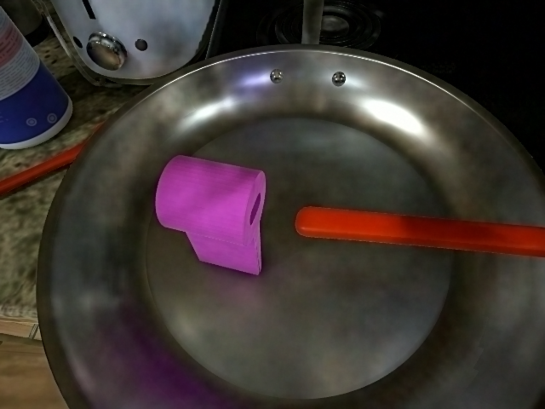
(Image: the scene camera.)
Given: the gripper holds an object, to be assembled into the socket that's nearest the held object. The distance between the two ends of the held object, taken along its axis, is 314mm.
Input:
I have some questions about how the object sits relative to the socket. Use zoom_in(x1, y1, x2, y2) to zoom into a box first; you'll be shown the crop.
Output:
zoom_in(240, 120, 440, 320)
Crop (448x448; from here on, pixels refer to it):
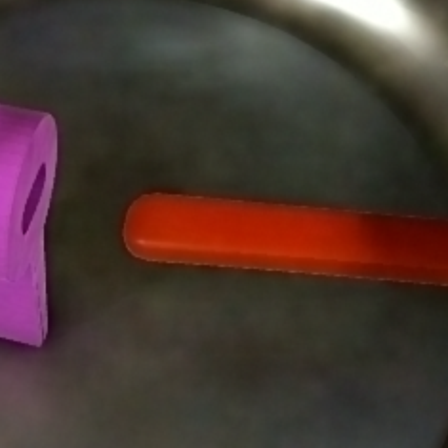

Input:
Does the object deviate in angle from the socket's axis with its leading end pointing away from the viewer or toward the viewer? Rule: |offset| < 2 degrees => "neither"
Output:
away

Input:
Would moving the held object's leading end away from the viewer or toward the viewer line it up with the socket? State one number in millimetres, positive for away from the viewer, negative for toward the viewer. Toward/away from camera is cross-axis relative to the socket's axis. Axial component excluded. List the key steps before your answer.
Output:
Leading end at (126, 224), socket at (34, 198)
Gap along the axis ≈ 21.2 mm
Pushed straight in, it lands at (40, 205)
Its miss has a component of 7.2 px away from the viewer
Scale that way ≈ 0.89 px/mm
Offset = 7.2 / 0.89 = 8.1 mm
=> -8.1
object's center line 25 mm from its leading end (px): (235, 233)
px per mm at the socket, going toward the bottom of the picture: 4.4
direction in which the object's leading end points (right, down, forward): [-0.96, -0.07, 0.27]
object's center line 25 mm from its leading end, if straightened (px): (233, 247)
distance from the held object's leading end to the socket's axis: 8.2 mm
